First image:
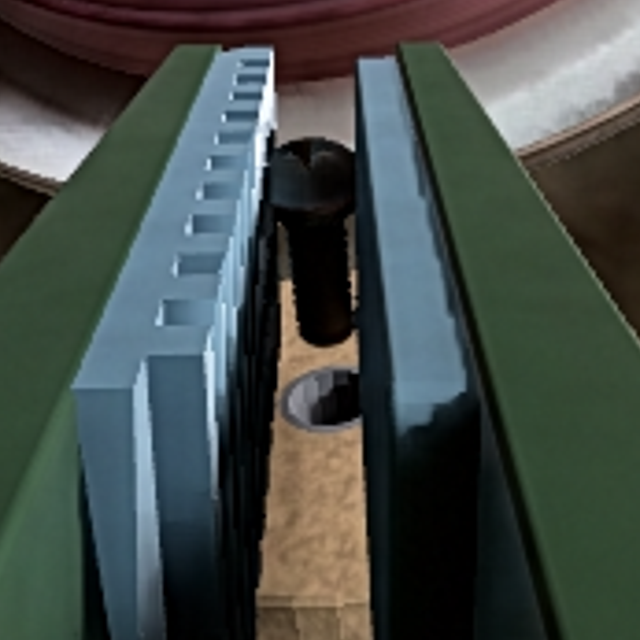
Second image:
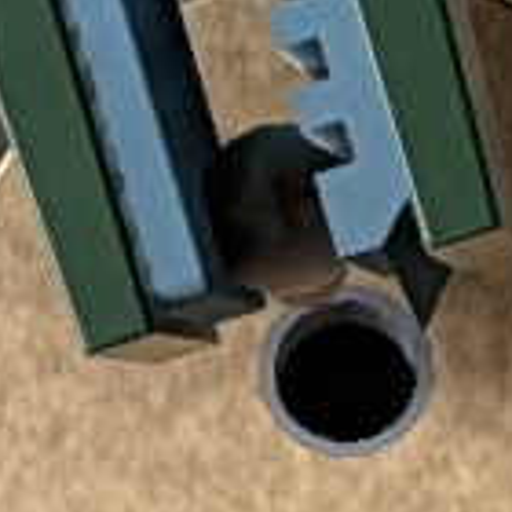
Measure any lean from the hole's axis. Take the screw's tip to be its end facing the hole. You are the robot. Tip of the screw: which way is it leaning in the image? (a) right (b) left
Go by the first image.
b

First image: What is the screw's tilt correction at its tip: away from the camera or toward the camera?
The tip needs 5° toward the camera.

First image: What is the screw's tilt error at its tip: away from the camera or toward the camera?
The tip is off by 5° away from the camera.

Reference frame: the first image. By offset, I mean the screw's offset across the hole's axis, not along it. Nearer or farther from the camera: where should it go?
farther

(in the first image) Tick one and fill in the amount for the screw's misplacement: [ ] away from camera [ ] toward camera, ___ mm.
Toward camera, 4.8 mm

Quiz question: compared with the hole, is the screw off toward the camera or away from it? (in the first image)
Toward it
